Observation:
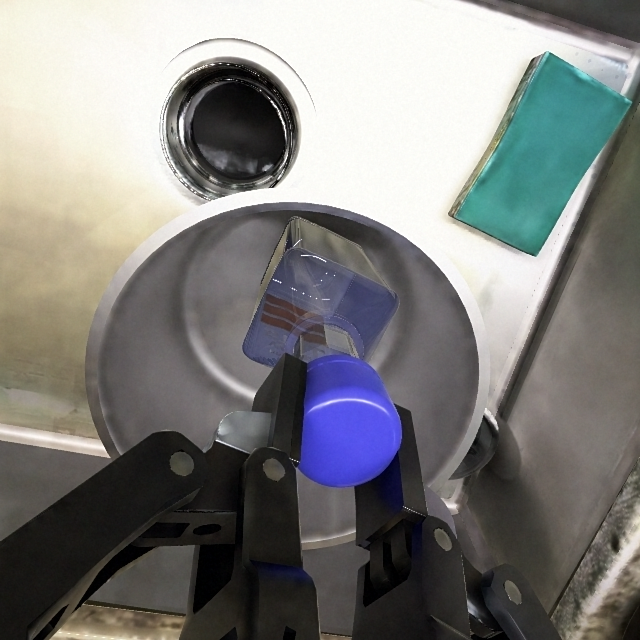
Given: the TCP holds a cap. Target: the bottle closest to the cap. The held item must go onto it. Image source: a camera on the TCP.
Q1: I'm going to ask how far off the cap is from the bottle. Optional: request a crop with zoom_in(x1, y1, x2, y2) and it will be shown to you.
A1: zoom_in(210, 280, 420, 490)
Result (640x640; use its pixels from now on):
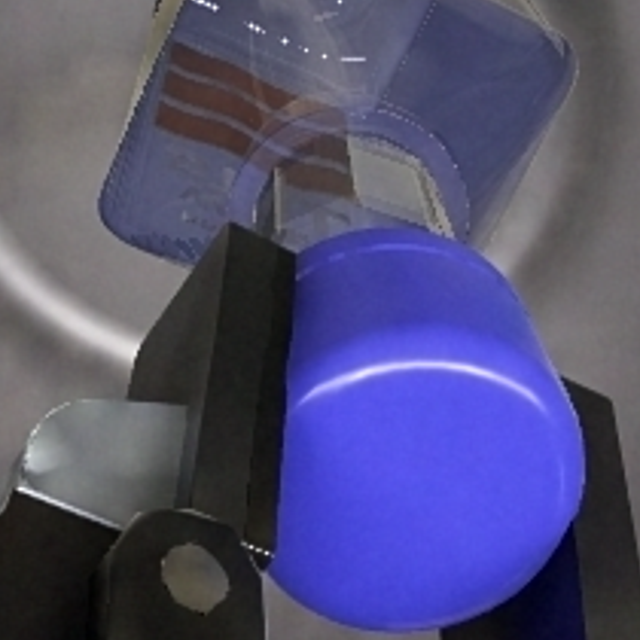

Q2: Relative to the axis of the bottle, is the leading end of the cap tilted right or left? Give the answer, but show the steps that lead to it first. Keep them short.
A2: Leading end at (380, 370)
20 mm back along its center line: (413, 484)
If it were straight, that would be at (399, 486)
The difference has a component of 14.9 px right
At about 11.46 px/mm, that's 14.9 / 11.46 = 1.3 mm
Its back end leans asin(1.3 / 20) = 4° that way, so its leading end points left
=> Left

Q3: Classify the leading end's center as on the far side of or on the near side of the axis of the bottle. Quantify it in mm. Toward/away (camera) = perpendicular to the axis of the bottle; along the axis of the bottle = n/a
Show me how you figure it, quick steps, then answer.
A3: Leading end at (380, 370), bottle at (359, 295)
Gap along the axis ≈ 22.9 mm
Pushed straight on, it lands at (364, 272)
Its miss has a component of 22.7 px to the near side
Scale that way ≈ 7.7 px/mm
Offset = 22.7 / 7.7 = 2.9 mm
=> Near side, 2.9 mm

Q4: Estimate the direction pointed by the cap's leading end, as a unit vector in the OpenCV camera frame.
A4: [-0.11, -0.32, 0.94]

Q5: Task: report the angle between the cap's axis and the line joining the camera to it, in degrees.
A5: 31°

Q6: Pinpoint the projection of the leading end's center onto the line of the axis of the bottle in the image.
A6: (374, 397)
